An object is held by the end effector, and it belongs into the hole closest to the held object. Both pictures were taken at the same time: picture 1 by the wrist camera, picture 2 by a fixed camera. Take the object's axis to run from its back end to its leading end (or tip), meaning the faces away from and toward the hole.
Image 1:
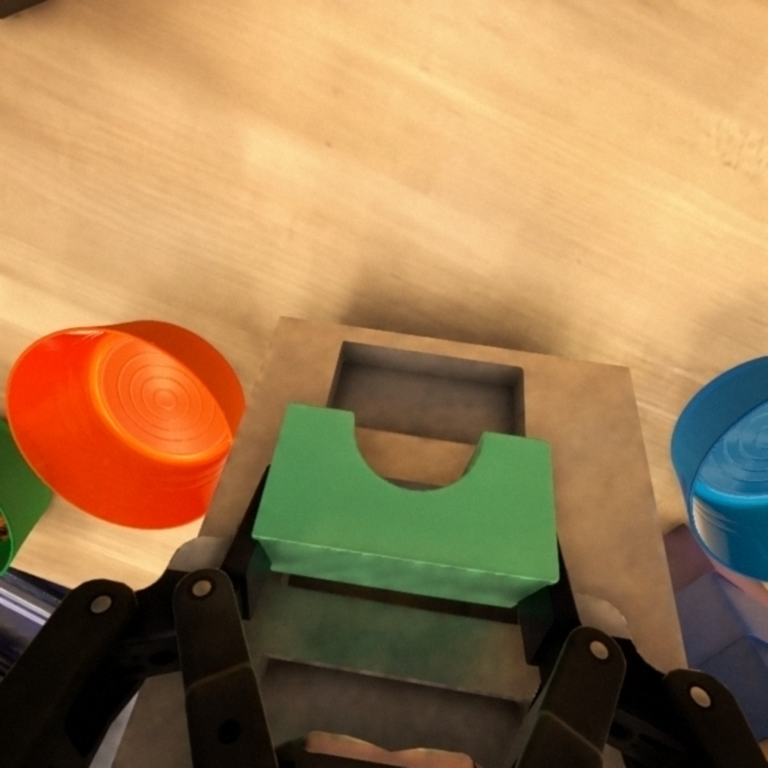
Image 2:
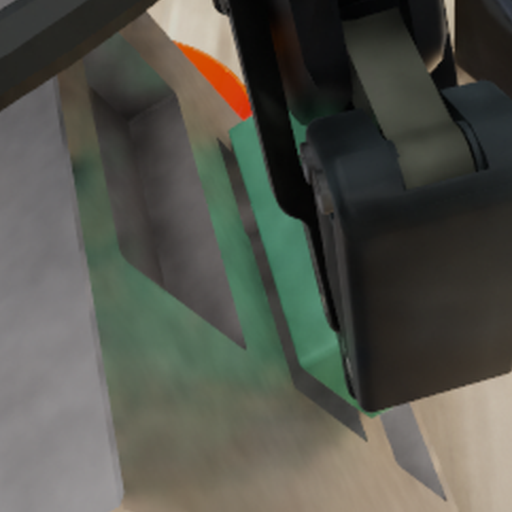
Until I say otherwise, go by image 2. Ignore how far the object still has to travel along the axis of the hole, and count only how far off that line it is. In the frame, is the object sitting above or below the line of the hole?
Above

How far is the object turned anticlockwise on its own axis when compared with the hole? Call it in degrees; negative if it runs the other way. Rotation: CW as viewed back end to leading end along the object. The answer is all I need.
1

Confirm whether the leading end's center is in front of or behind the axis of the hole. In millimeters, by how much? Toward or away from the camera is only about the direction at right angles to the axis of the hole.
5 mm behind

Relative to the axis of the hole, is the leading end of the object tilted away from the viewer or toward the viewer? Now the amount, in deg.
1 deg away

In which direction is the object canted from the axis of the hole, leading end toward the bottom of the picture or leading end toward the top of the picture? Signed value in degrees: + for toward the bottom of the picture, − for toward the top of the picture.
1
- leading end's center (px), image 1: (398, 527)
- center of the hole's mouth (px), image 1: (411, 539)
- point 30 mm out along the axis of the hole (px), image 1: (422, 505)
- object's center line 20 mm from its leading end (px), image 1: (404, 507)
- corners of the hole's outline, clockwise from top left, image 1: (310, 465), (527, 499), (531, 628), (279, 585)
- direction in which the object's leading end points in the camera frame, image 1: [-0.06, 0.55, 0.83]
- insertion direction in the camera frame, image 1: [-0.06, 0.58, 0.82]
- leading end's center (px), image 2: (296, 271)
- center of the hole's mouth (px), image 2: (290, 284)
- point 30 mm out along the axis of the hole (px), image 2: (394, 227)
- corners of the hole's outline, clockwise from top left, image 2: (215, 135), (289, 213), (368, 443), (291, 385)
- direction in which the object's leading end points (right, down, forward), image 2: [-0.86, 0.48, 0.18]
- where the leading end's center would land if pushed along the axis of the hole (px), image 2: (289, 274)
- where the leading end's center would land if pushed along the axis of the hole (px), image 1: (398, 529)
